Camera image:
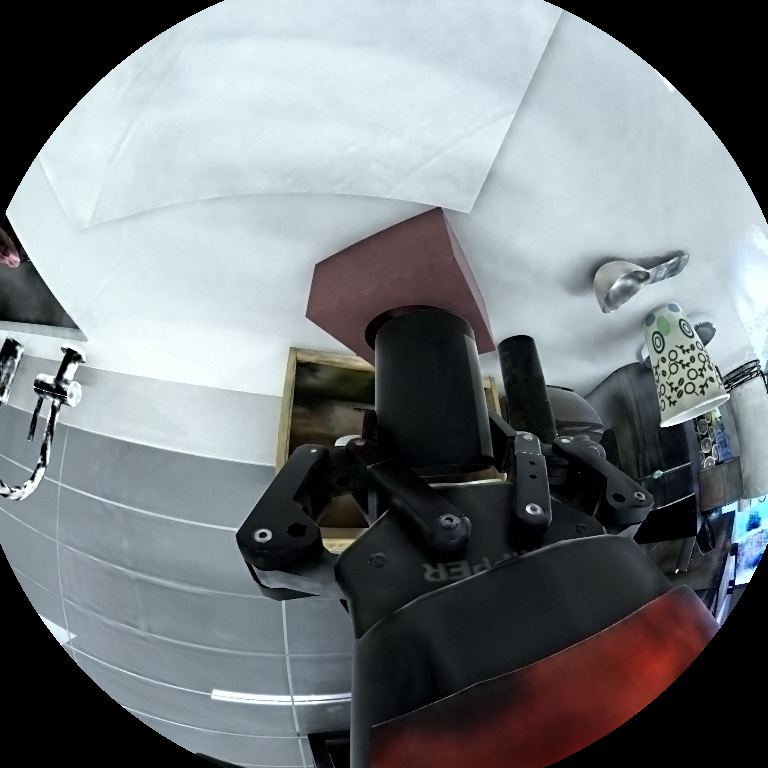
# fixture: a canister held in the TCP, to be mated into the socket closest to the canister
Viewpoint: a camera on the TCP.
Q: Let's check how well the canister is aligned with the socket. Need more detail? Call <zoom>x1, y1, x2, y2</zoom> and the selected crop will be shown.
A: <zoom>250, 260, 570, 580</zoom>
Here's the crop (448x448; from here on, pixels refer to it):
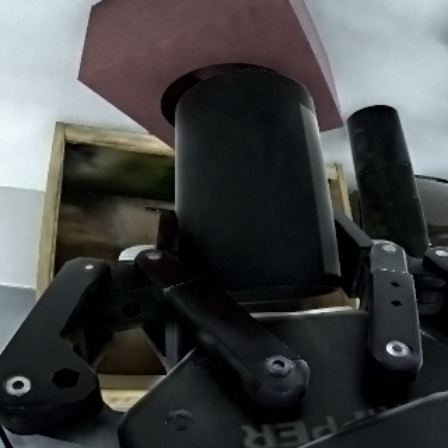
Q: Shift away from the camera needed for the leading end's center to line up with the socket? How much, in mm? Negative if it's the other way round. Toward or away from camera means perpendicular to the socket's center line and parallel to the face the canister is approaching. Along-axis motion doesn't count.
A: 4
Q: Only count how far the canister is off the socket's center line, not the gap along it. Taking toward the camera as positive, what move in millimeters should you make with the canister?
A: -4 mm
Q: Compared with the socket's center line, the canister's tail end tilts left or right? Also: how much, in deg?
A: 0.4° right
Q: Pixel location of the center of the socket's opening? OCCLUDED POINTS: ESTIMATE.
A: [230, 106]
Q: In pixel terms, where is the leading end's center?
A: [244, 109]
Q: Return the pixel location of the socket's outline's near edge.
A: [225, 63]
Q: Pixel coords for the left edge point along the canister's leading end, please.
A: [177, 114]
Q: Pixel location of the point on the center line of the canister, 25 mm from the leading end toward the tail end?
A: [248, 158]
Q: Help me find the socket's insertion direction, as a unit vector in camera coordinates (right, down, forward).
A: [-0.01, -0.92, 0.40]
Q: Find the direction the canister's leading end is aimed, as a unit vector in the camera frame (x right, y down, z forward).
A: [-0.02, -0.92, 0.39]
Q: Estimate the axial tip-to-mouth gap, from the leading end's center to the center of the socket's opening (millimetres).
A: 4
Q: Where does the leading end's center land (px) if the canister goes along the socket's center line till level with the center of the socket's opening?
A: [243, 101]
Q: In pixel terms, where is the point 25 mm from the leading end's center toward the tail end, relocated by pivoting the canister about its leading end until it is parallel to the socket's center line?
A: [248, 158]
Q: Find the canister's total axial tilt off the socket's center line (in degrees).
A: 0.8
